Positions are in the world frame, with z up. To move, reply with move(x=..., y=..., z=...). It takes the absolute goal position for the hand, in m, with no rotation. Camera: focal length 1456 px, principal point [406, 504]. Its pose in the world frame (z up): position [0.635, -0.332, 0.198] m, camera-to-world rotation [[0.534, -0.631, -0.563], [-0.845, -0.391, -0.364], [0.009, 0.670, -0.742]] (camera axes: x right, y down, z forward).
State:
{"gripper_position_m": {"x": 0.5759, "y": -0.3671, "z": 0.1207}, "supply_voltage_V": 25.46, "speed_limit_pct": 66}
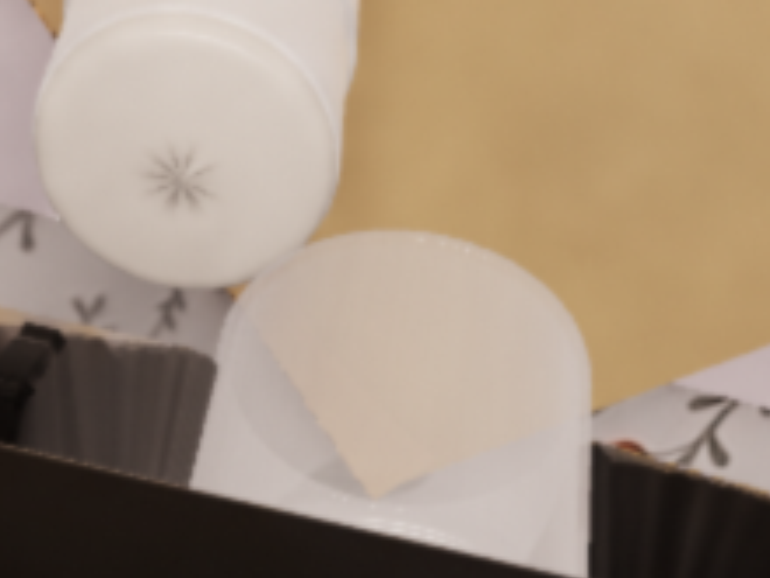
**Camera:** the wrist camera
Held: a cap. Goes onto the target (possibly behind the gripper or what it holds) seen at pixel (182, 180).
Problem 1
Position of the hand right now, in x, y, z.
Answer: {"x": 0.5759, "y": -0.3671, "z": 0.1207}
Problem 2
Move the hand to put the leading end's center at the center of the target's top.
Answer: move(x=0.5731, y=-0.3495, z=0.1052)
